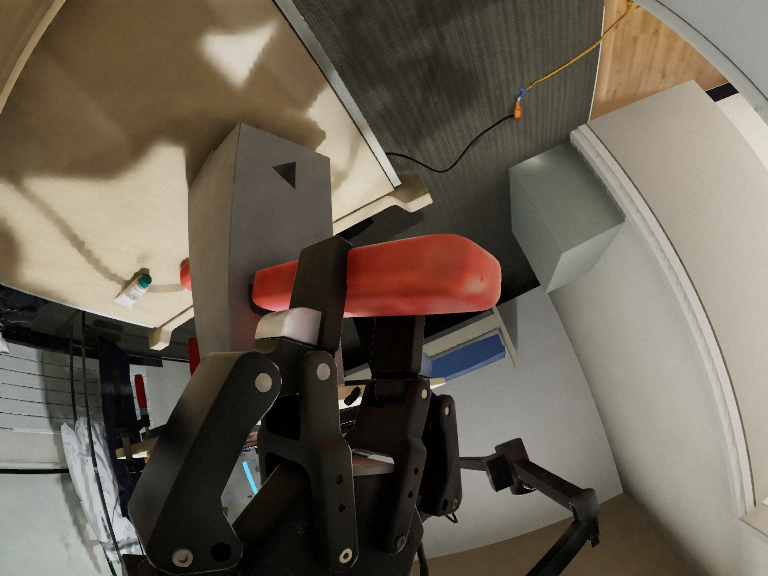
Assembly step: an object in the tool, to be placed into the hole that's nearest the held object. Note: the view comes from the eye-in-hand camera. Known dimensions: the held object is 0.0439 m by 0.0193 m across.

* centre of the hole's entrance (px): (288, 295)
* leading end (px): (291, 295)
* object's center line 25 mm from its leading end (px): (320, 291)
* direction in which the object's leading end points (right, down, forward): [-0.73, 0.08, 0.68]
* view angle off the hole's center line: 36 degrees
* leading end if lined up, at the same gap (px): (291, 294)
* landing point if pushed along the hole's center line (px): (288, 295)
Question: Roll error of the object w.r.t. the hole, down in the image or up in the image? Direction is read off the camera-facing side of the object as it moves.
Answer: up
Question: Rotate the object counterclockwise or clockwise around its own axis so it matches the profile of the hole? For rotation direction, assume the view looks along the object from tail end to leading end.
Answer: counterclockwise
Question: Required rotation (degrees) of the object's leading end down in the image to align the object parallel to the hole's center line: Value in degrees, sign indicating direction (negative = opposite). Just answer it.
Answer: 5
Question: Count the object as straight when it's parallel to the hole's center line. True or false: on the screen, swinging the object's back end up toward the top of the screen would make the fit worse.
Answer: False
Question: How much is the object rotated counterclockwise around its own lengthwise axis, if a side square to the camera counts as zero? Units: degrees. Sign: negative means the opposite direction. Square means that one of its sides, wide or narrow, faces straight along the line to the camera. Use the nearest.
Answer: -17
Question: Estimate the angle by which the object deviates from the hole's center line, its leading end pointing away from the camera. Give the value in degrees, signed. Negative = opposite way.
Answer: 5
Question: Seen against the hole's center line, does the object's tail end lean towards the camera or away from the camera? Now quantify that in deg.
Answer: 5 degrees towards
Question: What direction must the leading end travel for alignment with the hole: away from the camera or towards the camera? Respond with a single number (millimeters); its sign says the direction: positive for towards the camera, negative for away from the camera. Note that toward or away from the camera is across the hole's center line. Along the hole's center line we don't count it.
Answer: -0.1
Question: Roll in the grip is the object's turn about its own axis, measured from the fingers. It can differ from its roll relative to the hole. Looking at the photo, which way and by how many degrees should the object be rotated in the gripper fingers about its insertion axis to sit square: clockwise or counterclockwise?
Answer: clockwise, 7°
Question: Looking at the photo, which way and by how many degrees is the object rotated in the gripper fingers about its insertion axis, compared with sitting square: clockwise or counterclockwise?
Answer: counterclockwise, 7°
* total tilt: 7 degrees
